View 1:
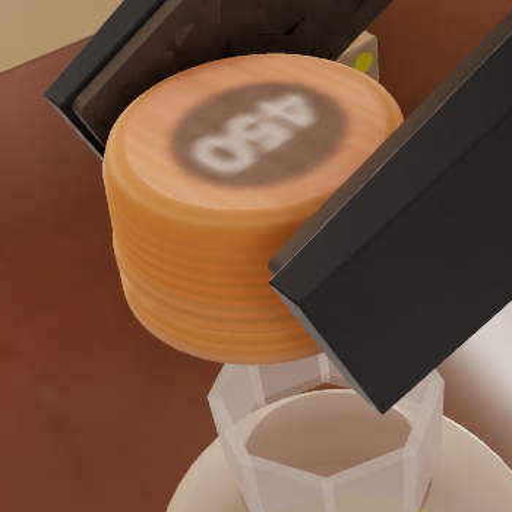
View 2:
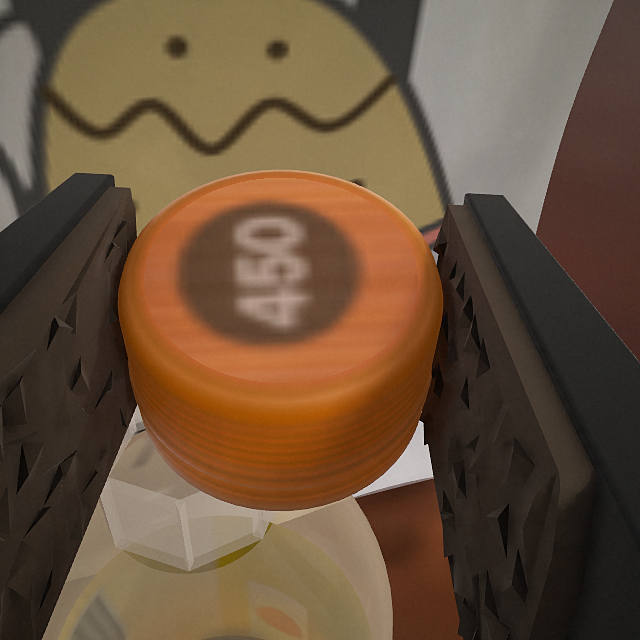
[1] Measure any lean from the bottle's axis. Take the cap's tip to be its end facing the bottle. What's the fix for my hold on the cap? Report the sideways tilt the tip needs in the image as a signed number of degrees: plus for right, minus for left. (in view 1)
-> 5°

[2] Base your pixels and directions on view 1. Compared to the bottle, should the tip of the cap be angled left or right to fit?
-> Right.

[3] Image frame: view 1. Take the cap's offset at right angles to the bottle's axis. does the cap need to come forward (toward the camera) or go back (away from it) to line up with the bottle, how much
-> forward, 11.4 mm

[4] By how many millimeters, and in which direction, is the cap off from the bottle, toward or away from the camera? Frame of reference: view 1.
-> 11.4 mm away from the camera

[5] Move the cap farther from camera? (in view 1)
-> No

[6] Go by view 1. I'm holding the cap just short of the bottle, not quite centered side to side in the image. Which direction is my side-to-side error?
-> Leftward.

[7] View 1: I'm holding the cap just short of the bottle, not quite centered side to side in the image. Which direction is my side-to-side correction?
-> Rightward.

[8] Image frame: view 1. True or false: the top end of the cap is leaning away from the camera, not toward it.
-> True

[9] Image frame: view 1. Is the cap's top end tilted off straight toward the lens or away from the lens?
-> Away from the lens, 2 degrees.
